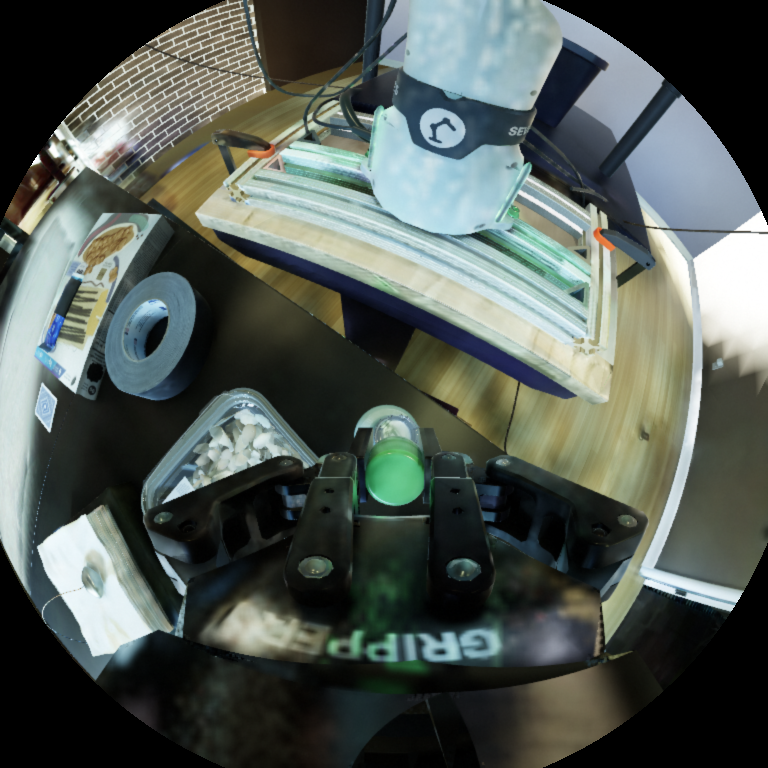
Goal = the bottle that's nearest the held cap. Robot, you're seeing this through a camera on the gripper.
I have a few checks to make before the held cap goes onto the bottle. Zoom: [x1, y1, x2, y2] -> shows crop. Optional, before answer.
[310, 370, 470, 530]
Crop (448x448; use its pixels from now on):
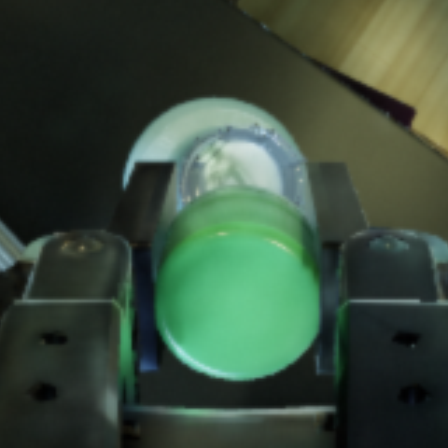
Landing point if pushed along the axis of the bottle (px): (234, 255)

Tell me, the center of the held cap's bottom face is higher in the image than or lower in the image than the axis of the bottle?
Lower

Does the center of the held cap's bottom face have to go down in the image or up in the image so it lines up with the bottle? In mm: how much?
Up, 12 mm

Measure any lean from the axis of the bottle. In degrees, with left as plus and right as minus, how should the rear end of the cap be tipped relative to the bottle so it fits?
-7°

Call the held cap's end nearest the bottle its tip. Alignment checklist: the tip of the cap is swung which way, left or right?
right
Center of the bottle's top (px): (253, 183)

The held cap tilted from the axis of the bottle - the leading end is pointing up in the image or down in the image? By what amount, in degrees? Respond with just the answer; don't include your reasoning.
Up, 16°

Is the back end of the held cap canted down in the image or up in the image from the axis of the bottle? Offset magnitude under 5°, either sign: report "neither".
Down
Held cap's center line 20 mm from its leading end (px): (238, 306)
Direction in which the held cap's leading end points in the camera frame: [0.05, -0.08, 1.00]
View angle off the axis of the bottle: 8°

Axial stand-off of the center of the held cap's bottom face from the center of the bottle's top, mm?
Unclear when looking along the axis: probably 0 to 11 mm. A side view would help.
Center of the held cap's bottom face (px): (239, 258)
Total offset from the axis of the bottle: 13 mm
